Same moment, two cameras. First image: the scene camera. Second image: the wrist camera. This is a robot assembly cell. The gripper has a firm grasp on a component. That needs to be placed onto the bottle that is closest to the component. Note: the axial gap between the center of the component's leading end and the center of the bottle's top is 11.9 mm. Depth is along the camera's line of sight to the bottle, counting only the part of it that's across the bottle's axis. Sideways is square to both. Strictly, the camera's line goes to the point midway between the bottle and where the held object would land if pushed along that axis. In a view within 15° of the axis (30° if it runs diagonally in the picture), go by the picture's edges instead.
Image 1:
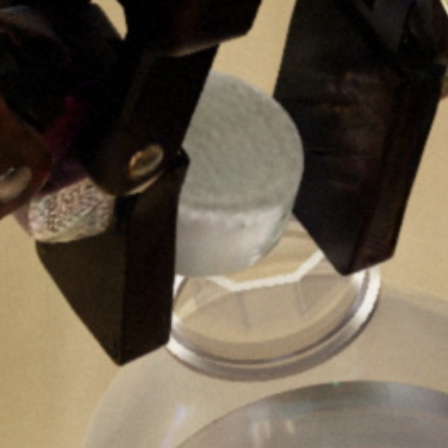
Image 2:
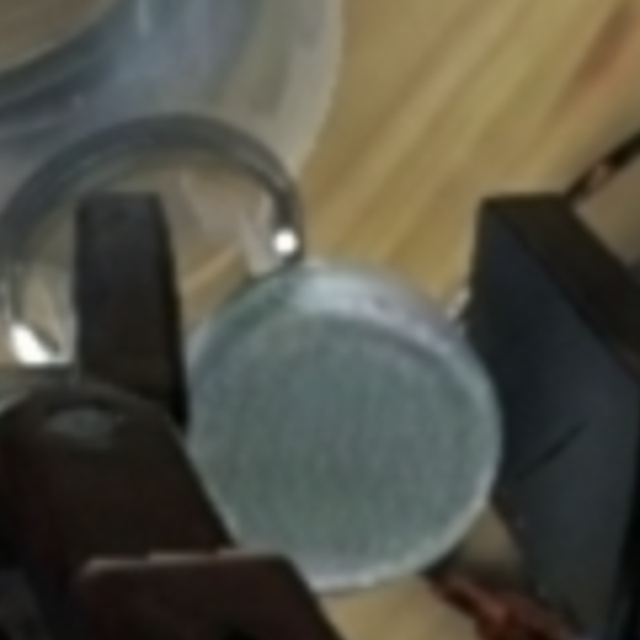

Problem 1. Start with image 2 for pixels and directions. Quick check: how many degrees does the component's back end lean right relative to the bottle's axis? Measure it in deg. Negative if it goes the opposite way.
-3.4
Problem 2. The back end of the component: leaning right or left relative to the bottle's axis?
Left
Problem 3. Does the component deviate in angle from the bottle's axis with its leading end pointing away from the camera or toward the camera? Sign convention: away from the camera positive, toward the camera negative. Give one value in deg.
17.8
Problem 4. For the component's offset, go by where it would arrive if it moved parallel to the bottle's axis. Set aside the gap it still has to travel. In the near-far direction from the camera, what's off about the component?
It's too far from the camera.
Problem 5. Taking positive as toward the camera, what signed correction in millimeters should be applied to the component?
+3.9 mm
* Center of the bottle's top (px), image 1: [260, 231]
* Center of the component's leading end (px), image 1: [186, 196]
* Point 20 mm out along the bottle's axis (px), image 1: [232, 117]
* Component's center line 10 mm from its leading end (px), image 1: [195, 144]
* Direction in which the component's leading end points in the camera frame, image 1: [-0.09, 0.62, 0.78]
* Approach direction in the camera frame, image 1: [0.20, 0.70, 0.69]
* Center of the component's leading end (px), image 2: [322, 404]
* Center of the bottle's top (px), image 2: [181, 326]
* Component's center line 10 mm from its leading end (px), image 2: [346, 462]
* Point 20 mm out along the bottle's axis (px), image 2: [257, 484]
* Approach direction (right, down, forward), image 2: [-0.23, -0.55, 0.80]
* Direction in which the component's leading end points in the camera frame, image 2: [-0.05, -0.34, 0.94]
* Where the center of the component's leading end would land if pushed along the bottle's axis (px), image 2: [274, 315]
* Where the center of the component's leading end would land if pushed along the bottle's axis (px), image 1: [204, 263]
